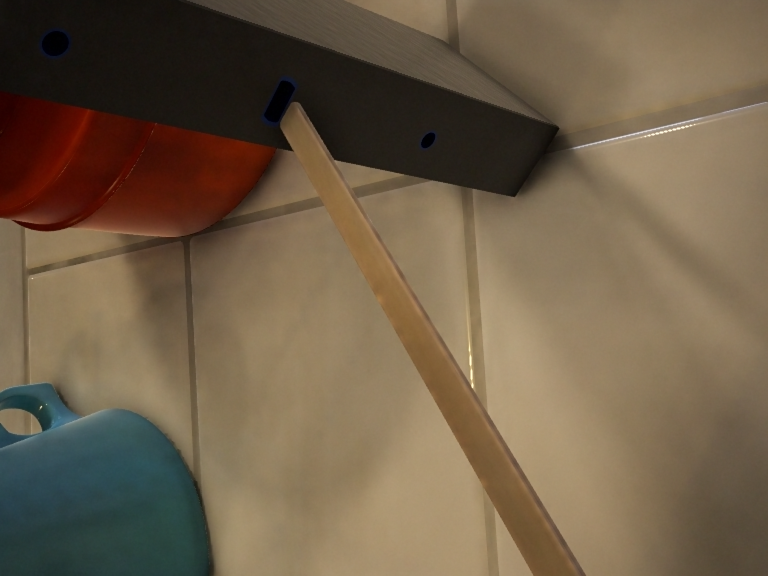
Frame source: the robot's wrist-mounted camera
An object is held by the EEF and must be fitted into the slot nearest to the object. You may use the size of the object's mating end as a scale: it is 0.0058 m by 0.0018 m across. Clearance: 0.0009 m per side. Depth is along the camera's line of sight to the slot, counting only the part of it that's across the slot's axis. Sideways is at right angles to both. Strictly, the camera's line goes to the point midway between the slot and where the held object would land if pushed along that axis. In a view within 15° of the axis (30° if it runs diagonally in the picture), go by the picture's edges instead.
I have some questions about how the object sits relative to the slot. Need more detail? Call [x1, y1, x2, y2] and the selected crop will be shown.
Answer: [200, 0, 410, 210]
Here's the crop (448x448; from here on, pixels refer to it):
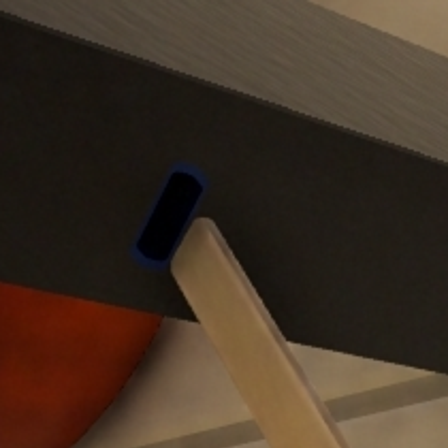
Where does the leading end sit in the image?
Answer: (189, 241)
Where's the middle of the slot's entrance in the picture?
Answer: (169, 217)
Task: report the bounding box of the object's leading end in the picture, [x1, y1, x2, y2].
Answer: [166, 211, 212, 271]
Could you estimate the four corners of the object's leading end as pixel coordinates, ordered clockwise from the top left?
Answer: (198, 211), (212, 216), (180, 271), (166, 267)
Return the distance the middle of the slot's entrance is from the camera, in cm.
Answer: 15.7 cm
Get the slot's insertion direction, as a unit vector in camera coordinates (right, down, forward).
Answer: [-0.59, -0.61, 0.53]
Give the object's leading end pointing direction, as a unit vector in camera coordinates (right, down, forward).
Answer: [-0.39, -0.68, 0.61]
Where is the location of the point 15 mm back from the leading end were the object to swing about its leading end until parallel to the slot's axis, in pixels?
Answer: (298, 345)
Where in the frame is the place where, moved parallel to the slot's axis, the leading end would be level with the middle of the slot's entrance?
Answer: (168, 221)
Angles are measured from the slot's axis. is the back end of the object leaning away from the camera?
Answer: no
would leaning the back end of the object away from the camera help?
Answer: yes
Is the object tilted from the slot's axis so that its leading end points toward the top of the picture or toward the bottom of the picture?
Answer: up
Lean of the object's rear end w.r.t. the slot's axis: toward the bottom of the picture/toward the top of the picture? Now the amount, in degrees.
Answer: 11 degrees down
